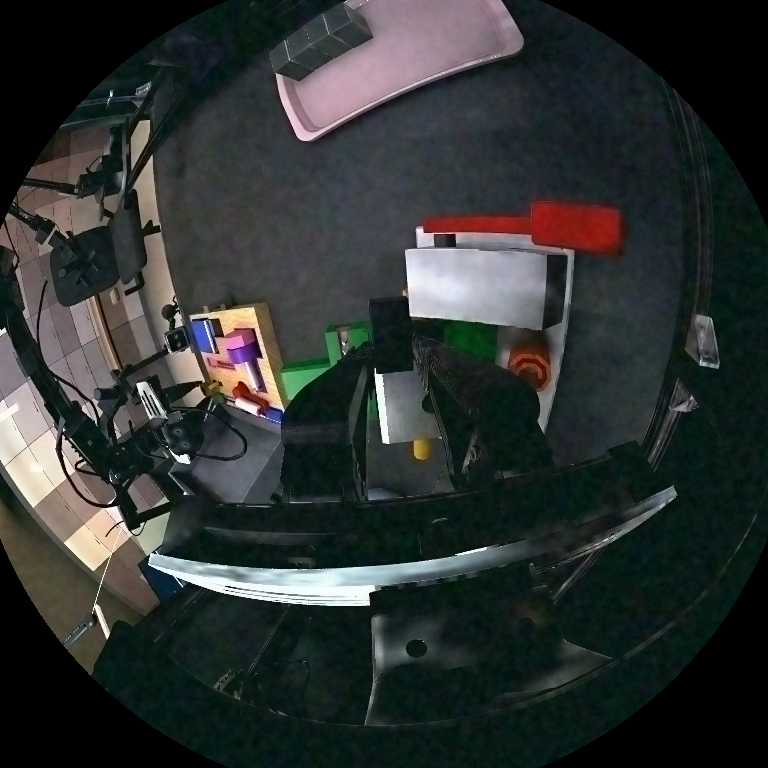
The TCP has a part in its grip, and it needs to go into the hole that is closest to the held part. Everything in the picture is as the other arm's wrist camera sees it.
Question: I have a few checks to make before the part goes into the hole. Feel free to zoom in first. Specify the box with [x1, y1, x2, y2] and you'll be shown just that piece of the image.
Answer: [170, 320, 270, 420]
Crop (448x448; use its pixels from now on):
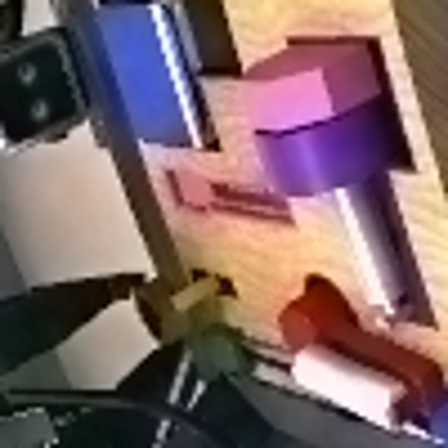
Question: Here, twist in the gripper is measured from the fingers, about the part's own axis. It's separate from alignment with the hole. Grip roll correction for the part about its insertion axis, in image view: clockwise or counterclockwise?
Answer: clockwise
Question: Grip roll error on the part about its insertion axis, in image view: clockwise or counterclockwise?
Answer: counterclockwise
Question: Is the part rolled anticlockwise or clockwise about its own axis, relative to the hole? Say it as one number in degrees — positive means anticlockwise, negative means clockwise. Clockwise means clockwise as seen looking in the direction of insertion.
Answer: +17.8
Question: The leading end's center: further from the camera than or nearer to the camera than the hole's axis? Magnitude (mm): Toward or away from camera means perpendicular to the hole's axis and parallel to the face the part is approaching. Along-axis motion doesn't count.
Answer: Can't tell exactly from this view: somewhere between 11 mm nearer and 10 mm further. I'd look again from closer, or from another side.
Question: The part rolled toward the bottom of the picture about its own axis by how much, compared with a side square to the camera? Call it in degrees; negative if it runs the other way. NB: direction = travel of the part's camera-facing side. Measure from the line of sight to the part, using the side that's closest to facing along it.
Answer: +2.0
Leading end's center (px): (204, 285)
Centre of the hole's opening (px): (213, 283)
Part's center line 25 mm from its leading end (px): (156, 313)
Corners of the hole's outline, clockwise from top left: (188, 267), (231, 279), (239, 300), (196, 287)
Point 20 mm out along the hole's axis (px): (175, 306)
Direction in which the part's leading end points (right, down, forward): [0.51, -0.45, 0.74]
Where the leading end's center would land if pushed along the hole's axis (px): (207, 283)
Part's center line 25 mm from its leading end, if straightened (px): (157, 315)
